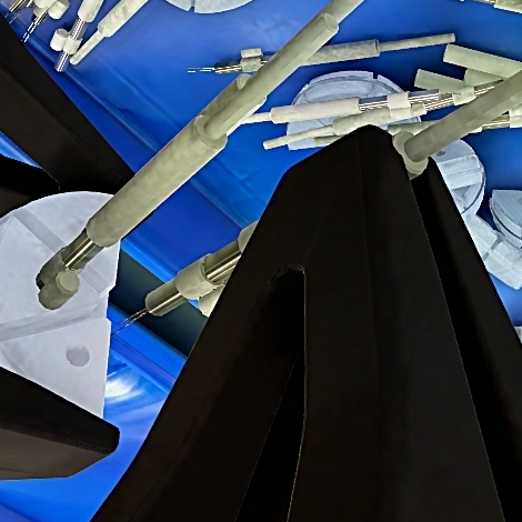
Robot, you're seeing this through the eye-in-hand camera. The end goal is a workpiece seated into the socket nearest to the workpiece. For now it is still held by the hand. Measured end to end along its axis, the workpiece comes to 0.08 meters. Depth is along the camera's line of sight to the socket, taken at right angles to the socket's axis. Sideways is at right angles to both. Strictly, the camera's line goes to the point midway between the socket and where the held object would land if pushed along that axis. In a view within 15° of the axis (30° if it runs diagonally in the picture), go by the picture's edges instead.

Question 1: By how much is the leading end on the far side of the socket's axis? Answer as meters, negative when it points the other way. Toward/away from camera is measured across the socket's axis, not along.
+0.0025

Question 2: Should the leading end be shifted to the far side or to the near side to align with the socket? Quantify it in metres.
Near side, 0.0025 m

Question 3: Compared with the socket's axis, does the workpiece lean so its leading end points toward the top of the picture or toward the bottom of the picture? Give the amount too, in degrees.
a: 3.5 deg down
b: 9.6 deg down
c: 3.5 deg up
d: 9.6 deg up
c

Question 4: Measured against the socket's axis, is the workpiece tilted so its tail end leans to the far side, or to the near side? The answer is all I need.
Near side

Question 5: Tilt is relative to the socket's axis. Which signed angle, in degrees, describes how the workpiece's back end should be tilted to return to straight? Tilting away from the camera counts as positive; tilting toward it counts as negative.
+5.1°

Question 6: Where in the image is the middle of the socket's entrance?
(76, 355)

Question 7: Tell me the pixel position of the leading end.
(115, 329)

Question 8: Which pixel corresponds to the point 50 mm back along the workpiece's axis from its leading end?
(348, 191)

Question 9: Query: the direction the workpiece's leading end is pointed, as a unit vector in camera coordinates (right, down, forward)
[-0.67, 0.36, 0.65]

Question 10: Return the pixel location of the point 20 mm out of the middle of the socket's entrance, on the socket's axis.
(149, 299)

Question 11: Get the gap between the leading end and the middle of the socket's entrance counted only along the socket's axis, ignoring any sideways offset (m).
0.0072 m

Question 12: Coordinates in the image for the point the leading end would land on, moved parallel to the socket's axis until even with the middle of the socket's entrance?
(90, 348)

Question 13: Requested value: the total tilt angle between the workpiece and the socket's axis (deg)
6.2 deg
